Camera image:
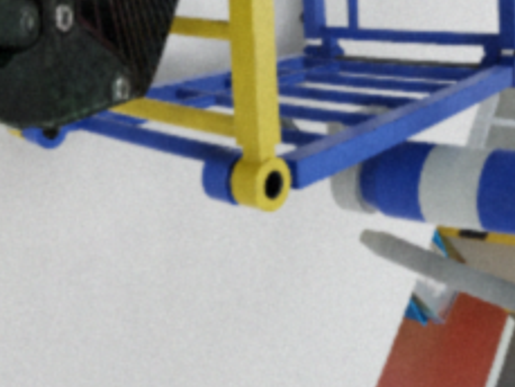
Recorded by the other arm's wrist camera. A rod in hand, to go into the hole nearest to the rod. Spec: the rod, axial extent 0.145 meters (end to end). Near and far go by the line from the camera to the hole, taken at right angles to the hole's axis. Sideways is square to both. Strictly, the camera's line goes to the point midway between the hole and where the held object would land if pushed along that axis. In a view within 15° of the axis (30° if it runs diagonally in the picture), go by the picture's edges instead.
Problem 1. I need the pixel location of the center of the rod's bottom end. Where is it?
(363, 235)
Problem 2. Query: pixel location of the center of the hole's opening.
(273, 184)
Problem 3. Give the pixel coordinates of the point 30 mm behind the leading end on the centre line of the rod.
(480, 284)
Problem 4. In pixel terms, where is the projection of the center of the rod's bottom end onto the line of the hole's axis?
(360, 201)
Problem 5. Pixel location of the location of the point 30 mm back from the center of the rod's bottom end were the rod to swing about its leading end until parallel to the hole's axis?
(484, 255)
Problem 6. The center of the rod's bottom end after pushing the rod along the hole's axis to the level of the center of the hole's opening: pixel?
(277, 217)
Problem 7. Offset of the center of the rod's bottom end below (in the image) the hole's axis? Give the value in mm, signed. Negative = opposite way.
7.9
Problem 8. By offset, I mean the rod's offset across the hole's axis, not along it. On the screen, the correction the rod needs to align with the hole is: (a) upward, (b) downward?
(a) upward
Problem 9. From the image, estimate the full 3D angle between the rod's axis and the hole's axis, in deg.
14°
